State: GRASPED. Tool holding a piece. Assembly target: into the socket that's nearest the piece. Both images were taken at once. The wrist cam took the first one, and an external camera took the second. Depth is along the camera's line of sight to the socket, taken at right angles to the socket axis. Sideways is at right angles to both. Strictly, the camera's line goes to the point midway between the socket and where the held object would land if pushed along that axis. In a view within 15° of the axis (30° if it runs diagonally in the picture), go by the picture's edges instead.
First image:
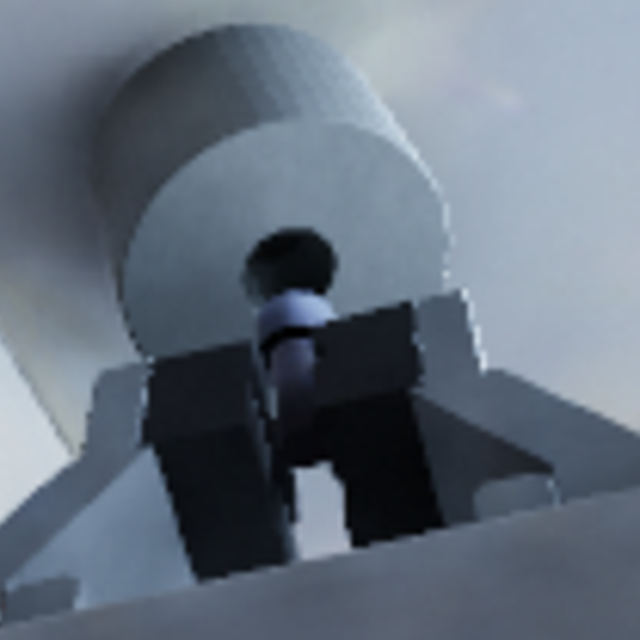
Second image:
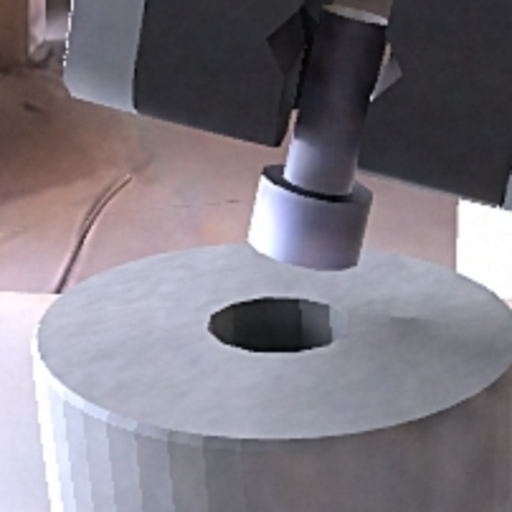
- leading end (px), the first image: (295, 324)
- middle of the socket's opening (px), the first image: (289, 271)
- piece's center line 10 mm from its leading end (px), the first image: (300, 395)
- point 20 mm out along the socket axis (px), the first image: (344, 388)
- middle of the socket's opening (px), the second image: (278, 323)
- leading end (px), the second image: (303, 248)
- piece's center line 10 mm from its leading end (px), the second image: (333, 111)
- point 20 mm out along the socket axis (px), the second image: (274, 35)
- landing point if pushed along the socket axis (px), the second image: (304, 309)
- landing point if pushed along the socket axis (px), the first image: (283, 299)

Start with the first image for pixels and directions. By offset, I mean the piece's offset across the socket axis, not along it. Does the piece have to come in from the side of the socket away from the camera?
Yes

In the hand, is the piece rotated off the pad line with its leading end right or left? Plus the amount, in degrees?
0°

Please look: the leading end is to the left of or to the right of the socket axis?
left

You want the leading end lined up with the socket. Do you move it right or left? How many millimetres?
1.7 mm right

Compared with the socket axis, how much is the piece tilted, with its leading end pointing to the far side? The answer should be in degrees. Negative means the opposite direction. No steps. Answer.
-2

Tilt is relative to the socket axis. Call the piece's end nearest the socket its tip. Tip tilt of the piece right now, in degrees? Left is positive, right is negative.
-12°

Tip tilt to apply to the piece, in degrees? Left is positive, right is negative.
+12°
